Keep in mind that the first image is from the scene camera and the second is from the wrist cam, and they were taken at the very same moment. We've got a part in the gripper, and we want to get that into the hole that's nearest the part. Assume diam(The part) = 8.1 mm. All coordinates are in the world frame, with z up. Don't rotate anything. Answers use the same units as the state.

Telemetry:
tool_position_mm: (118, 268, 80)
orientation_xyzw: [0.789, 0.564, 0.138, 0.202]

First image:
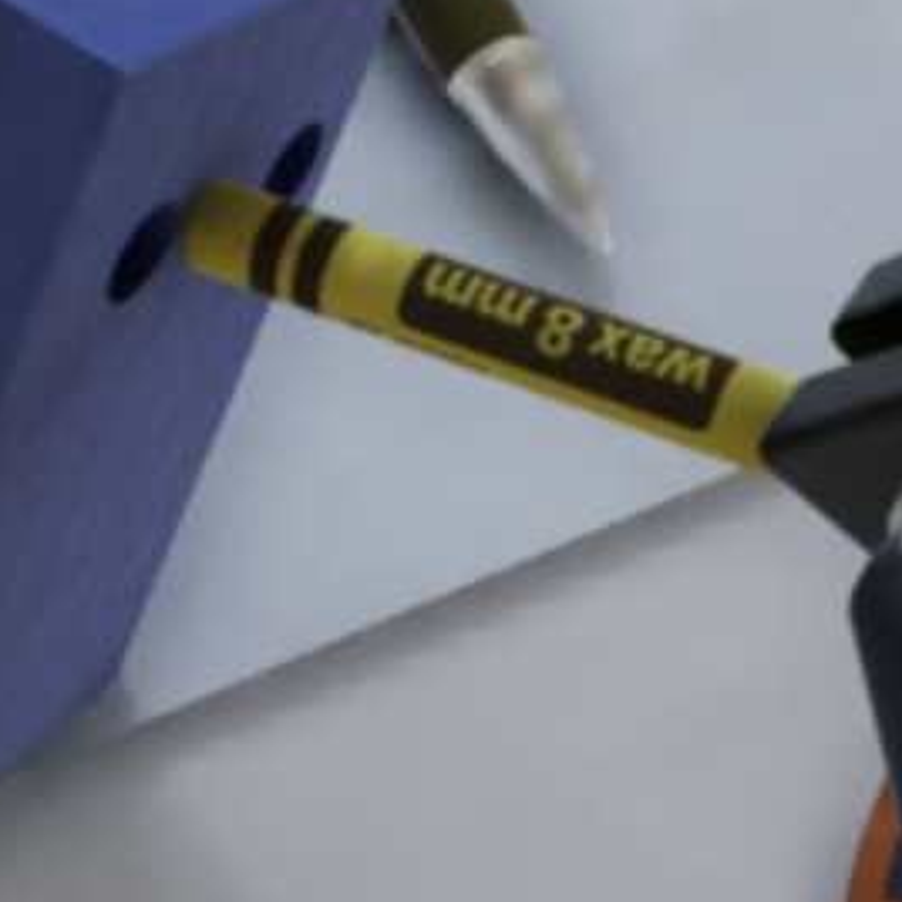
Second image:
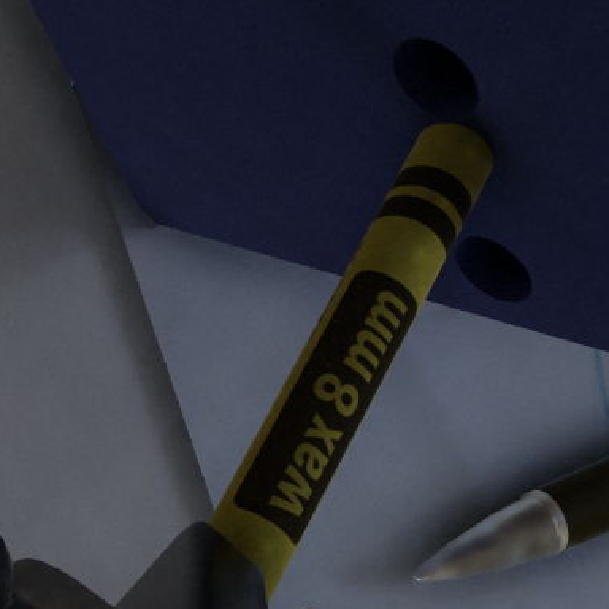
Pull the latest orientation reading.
[0.789, 0.564, 0.138, 0.202]

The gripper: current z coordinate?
80
